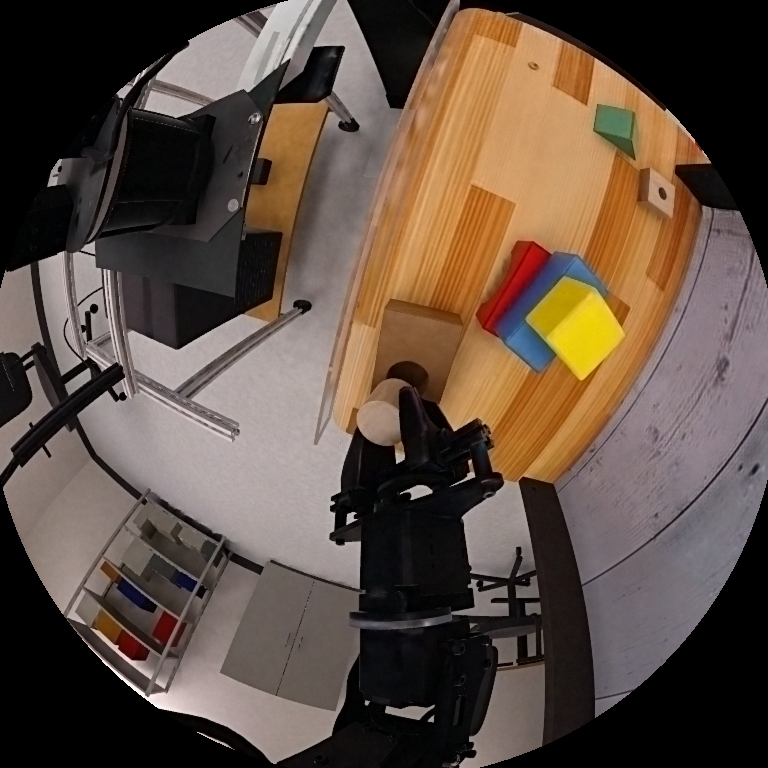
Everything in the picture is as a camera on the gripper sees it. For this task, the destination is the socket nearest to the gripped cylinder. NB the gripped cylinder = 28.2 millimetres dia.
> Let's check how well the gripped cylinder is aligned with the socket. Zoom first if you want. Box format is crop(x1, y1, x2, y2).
crop(320, 300, 460, 440)
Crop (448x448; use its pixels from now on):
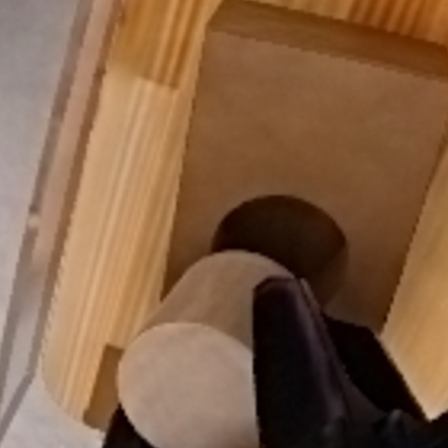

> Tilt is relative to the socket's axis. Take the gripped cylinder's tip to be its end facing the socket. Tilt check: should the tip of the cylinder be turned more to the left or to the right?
left

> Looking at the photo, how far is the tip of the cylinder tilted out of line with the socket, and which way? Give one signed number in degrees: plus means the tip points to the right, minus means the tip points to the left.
9°

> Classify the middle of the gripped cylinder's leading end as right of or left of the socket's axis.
Left

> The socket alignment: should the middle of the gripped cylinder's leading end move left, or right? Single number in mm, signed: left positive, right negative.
-4.7

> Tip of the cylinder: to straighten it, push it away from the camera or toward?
Toward

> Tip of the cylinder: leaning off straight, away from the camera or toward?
Away

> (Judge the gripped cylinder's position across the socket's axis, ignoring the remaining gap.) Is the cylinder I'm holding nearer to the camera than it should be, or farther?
It's farther than it should be.
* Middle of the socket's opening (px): [279, 258]
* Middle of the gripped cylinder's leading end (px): [243, 317]
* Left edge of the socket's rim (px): [210, 245]
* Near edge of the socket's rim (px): [292, 196]
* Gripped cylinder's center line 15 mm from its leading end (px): [221, 355]
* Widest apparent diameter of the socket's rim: 140 px
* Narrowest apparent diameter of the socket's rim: 121 px
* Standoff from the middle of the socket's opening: 16.7 mm
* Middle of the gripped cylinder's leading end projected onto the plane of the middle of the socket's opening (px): [253, 273]
